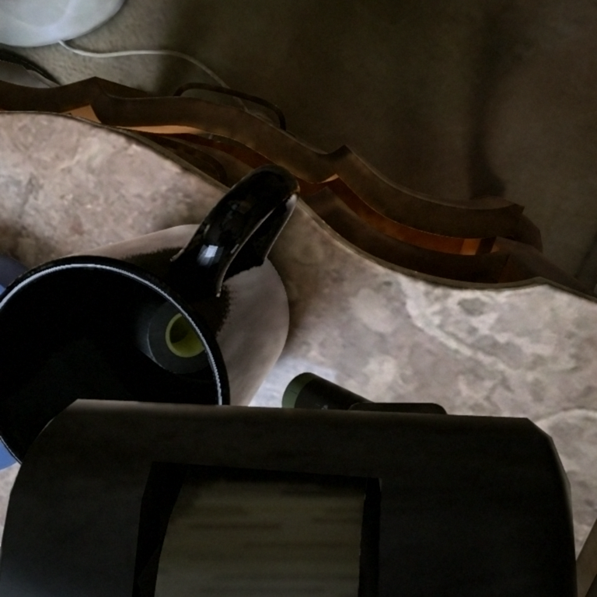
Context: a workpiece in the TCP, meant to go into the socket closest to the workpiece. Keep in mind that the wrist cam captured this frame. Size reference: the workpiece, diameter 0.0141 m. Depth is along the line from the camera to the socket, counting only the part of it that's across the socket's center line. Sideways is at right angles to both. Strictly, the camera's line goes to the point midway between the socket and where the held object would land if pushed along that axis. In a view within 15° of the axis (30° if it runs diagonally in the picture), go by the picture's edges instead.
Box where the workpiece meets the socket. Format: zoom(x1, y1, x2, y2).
zoom(140, 240, 400, 500)
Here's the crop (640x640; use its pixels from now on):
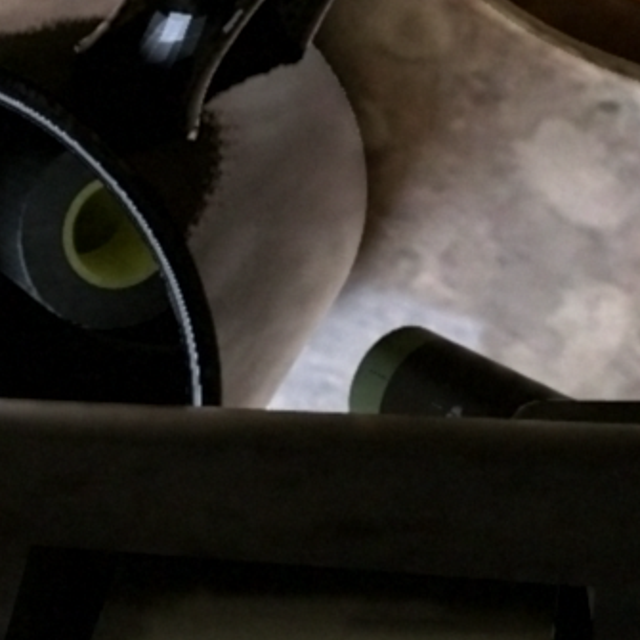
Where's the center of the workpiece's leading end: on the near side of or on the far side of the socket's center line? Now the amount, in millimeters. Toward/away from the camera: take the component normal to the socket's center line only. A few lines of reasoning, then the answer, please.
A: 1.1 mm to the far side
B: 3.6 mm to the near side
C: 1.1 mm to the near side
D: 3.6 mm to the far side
Leading end at [388, 381], socket at [120, 230]
Gap along the axis ≈ 74.5 mm
Pushed straight in, it lands at [139, 240]
Its miss has a component of 21.3 px to the far side
Scale that way ≈ 5.9 px/mm
Offset = 21.3 / 5.9 = 3.6 mm
Answer: D
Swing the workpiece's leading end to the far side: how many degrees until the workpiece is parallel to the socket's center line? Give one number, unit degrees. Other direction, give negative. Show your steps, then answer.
If it were straight, the workpiece would be seen about 37° from end-on
It's seen about 47° from end-on
Its rear end leans 47 - 37 = 10° to the far side, so its leading end points to the near side
Answer: 10
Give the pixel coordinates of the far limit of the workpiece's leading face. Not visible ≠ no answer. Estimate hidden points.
[424, 401]
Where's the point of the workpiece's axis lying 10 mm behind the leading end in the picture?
[449, 413]
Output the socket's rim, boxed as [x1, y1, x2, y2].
[72, 181, 166, 279]
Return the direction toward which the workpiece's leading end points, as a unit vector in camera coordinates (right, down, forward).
[-0.65, -0.22, 0.73]
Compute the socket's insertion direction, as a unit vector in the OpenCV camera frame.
[-0.52, -0.15, 0.84]
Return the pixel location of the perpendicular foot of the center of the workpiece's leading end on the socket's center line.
[365, 368]
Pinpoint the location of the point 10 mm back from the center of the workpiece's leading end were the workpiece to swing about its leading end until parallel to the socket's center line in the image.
[438, 409]
